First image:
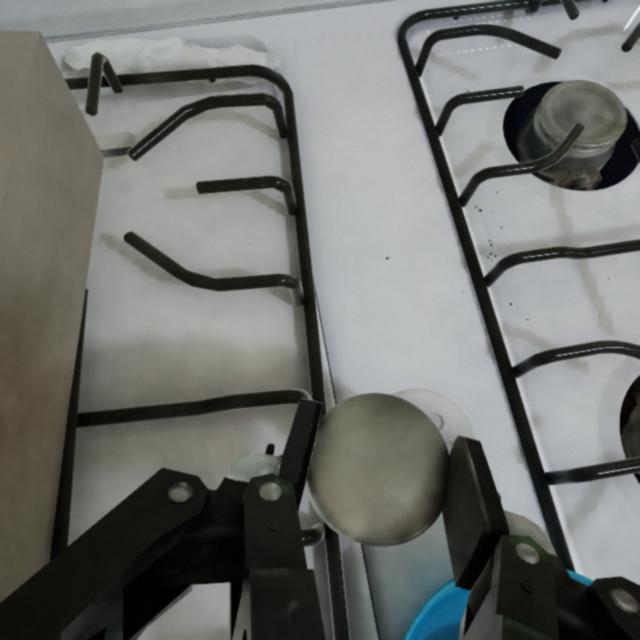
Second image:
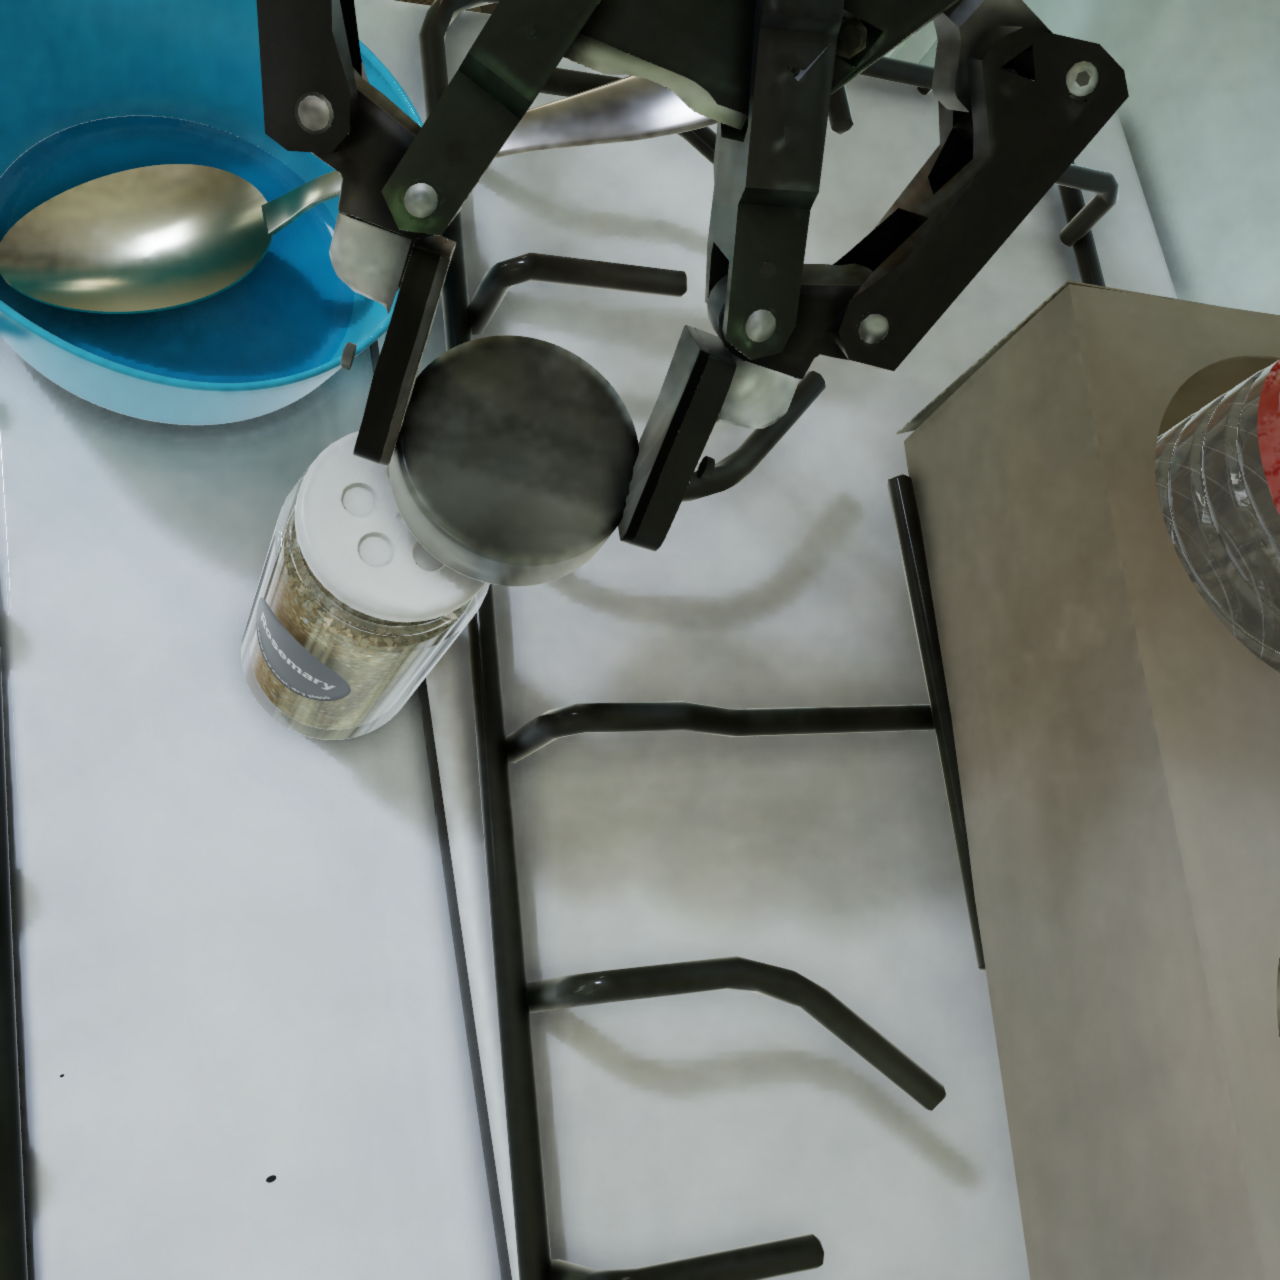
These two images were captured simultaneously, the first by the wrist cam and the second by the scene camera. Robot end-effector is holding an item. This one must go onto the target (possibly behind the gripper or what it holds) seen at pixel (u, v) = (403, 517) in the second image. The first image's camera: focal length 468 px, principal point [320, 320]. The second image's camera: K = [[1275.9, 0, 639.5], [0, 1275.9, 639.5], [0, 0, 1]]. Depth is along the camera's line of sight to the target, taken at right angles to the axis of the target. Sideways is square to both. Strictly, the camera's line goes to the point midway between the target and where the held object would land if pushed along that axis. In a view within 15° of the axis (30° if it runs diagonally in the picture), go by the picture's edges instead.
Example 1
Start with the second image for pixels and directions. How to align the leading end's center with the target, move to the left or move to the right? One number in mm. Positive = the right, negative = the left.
-13

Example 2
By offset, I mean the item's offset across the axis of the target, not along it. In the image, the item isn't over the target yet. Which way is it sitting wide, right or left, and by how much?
Right, 13 mm

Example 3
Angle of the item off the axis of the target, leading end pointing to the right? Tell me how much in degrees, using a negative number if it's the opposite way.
+3

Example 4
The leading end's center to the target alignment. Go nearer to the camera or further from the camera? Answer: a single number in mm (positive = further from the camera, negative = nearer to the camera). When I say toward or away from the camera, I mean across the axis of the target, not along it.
-16

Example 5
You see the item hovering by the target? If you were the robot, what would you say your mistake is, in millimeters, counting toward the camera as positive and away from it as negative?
-16 mm

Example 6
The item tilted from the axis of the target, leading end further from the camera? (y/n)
yes

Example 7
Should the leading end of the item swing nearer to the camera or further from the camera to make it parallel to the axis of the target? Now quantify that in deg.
nearer, 5°
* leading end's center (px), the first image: [371, 469]
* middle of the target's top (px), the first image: [421, 442]
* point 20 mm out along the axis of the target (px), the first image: [435, 436]
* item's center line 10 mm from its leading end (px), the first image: [377, 466]
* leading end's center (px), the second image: [508, 474]
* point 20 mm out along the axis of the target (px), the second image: [427, 472]
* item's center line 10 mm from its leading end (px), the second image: [518, 454]
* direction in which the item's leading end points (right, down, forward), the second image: [-0.28, 0.26, 0.92]
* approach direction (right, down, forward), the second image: [-0.37, 0.30, 0.88]
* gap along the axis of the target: 6 mm
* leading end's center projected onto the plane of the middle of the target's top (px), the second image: [500, 487]
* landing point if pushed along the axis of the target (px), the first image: [369, 470]
